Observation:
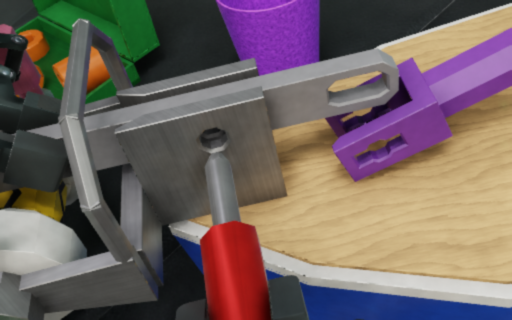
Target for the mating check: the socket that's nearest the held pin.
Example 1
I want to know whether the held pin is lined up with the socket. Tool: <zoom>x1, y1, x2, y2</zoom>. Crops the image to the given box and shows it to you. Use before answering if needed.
<zoom>130, 110, 260, 240</zoom>
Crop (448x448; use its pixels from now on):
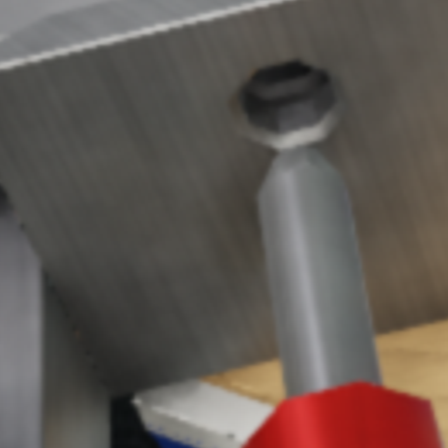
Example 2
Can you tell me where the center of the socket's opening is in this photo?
x=288, y=104
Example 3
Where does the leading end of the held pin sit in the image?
x=297, y=159
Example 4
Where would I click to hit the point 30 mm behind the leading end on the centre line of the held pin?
x=338, y=412
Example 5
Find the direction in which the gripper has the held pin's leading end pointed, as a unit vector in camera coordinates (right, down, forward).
[-0.16, -0.71, 0.68]
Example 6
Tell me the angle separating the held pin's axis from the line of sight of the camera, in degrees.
46°
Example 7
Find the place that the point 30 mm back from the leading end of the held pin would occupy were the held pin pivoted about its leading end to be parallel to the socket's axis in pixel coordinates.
x=327, y=411
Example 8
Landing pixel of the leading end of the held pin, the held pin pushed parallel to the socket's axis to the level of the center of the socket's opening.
x=288, y=91
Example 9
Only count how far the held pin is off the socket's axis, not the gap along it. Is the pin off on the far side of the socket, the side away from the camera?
No
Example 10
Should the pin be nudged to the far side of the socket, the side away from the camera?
Yes
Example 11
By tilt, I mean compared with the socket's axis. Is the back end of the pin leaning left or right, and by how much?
Right, 2°
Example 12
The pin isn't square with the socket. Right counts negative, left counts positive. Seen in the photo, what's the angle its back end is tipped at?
-2°
